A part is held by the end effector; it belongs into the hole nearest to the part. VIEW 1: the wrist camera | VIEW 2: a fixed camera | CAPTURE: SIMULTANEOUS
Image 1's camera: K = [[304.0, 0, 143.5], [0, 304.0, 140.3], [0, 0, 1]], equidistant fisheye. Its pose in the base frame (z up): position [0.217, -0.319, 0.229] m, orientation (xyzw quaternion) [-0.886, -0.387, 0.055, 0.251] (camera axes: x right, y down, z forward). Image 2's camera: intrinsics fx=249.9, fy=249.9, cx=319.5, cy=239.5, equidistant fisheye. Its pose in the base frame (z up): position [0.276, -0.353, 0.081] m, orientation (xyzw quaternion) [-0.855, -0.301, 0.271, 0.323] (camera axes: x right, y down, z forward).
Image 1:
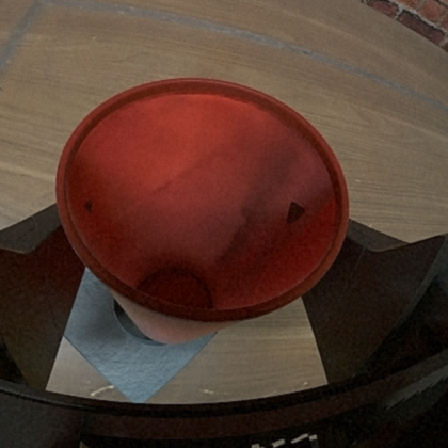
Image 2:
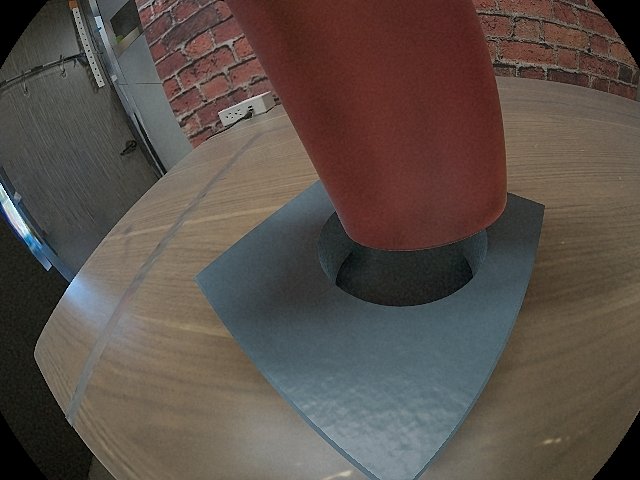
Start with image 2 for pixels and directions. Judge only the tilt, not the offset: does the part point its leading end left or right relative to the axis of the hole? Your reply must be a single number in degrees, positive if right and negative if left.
+10
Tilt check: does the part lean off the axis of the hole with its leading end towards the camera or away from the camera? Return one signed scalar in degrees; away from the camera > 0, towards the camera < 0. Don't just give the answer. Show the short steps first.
If it were straight, the part would be seen about 54° from end-on
It's seen about 67° from end-on
Its back end leans 67 - 54 = 13° away from the camera, so its leading end points towards the camera
Final answer: -13
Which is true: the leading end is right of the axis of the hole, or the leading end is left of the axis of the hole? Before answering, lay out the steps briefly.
Leading end at (423, 204), hole at (401, 230)
Gap along the axis ≈ 9.5 mm
Pushed straight in, it lands at (424, 227)
Its miss has a component of 22.6 px right
Scale that way ≈ 2.99 px/mm
Offset = 22.6 / 2.99 = 7.6 mm
Final answer: Right
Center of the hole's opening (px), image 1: (158, 304)
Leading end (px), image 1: (172, 305)
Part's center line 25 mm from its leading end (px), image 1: (175, 295)
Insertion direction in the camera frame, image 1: [-0.10, 0.49, 0.87]
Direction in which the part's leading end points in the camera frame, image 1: [0.01, 0.71, 0.71]
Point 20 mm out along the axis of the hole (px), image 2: (396, 177)
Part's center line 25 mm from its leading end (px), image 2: (402, 123)
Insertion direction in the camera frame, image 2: [0.27, 0.72, 0.64]
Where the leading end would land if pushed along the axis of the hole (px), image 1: (169, 305)
